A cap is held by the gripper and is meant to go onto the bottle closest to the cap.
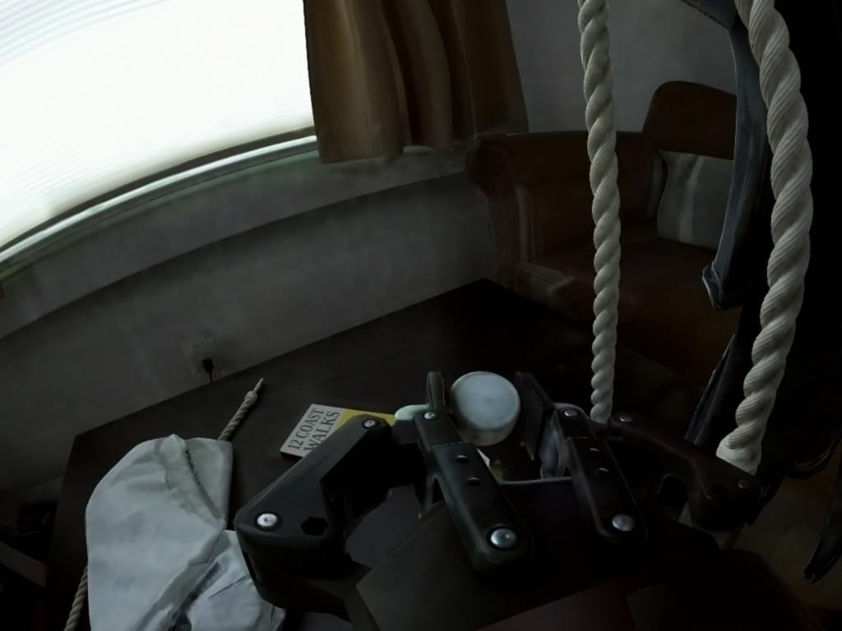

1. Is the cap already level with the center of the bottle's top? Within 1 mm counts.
No
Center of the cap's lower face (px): x=480, y=414

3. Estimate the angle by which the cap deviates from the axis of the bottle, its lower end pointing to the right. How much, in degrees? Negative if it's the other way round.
-10

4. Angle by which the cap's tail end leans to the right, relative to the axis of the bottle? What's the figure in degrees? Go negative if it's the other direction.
+10
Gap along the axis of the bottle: 35 mm
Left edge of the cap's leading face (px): x=445, y=414
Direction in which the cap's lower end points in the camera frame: [-0.03, 0.71, 0.70]
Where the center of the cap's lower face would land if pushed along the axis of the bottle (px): x=483, y=466

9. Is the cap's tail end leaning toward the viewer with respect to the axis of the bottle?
Yes

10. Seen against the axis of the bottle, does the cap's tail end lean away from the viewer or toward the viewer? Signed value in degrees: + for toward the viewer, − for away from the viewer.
+16
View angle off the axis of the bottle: 39 deg
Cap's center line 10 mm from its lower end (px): x=484, y=401
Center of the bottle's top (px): x=464, y=465
